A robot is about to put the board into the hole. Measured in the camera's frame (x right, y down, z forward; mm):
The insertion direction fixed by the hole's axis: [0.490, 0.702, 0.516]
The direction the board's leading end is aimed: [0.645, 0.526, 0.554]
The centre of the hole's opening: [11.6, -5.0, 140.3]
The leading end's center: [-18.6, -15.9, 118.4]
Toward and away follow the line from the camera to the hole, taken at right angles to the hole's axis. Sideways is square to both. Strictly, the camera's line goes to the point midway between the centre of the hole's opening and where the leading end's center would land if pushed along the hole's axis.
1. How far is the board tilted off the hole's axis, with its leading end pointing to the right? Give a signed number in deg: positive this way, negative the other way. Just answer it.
13

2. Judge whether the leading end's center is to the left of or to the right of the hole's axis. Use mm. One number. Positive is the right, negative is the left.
-18.4

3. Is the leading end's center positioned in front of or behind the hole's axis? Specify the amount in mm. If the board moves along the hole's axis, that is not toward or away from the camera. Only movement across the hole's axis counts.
In front, 5.8 mm

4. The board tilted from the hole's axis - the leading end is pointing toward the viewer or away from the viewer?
Away
